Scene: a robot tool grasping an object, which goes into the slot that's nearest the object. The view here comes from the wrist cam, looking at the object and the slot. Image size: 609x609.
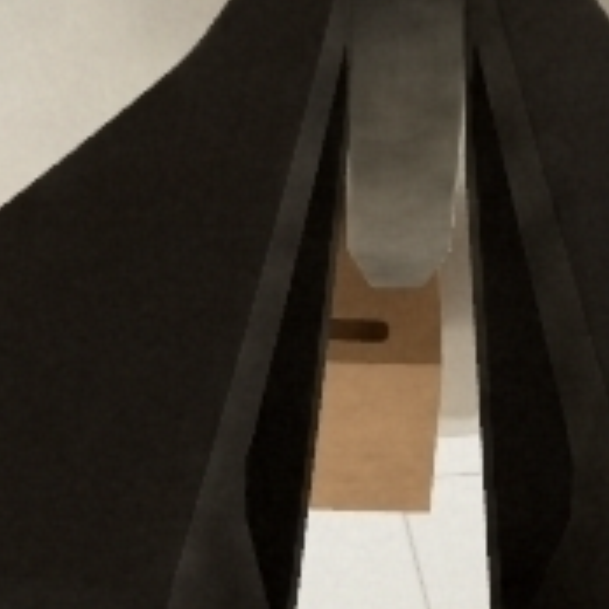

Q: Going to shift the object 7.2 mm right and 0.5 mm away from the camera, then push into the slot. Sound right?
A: Not yet. That move goes the wrong way. Tilt the object's tail end 19° away from the camera, pivoting on its leading end. Shift the object 7.2 mm left and 0.5 mm away from the camera. Then guide it straight in.
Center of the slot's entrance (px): (338, 329)
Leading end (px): (397, 279)
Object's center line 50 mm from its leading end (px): (405, 61)
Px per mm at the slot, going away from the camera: 5.2
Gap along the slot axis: 10.7 mm
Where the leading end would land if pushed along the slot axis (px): (395, 333)
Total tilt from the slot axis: 19°
